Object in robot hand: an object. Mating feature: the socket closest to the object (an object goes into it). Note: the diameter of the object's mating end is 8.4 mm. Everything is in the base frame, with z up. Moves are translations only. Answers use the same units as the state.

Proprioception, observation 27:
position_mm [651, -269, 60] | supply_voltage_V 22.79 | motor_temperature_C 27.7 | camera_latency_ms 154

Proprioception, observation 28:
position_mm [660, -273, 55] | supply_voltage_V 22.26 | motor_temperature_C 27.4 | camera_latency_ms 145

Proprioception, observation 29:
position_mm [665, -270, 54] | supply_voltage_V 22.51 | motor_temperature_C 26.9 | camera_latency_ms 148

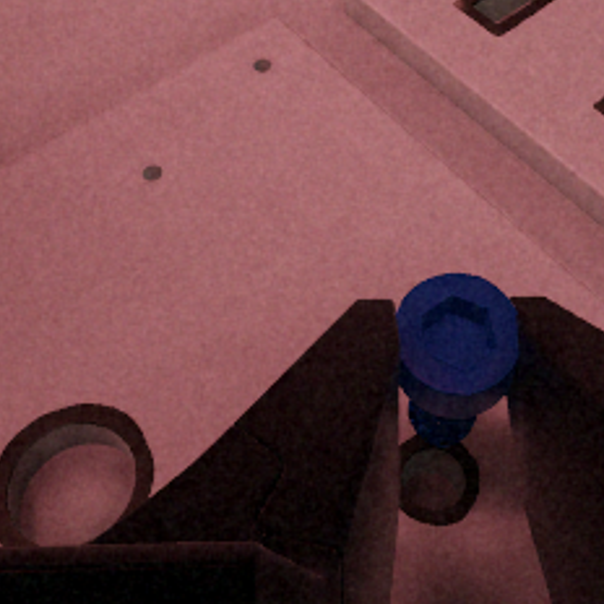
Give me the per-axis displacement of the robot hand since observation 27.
[14, -1, -6]
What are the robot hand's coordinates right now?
[665, -270, 54]
